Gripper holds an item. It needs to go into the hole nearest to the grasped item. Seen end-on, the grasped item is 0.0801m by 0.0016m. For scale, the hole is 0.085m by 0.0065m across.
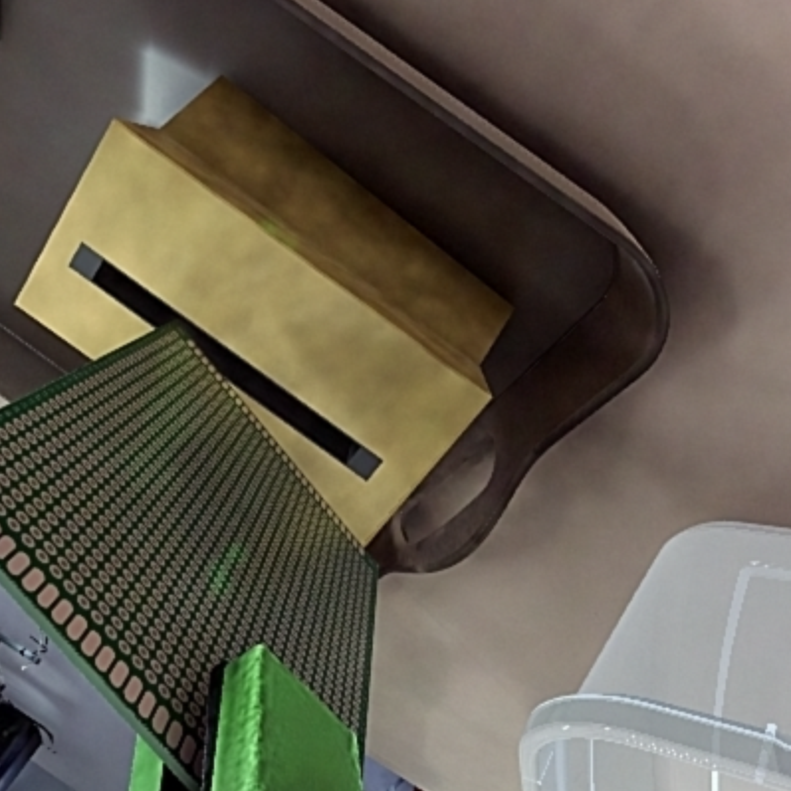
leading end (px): (277, 448)
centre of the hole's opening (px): (227, 364)
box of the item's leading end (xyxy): [171, 319, 378, 569]
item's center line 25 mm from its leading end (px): (262, 478)
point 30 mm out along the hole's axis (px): (202, 388)
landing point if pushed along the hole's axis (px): (289, 424)
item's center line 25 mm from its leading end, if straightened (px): (262, 479)
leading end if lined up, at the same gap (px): (208, 381)
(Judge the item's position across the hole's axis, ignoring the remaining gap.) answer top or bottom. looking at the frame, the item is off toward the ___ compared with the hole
bottom
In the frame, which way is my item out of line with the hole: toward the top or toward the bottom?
bottom
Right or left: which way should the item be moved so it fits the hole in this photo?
left
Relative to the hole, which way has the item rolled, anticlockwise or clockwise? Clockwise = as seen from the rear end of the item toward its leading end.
clockwise
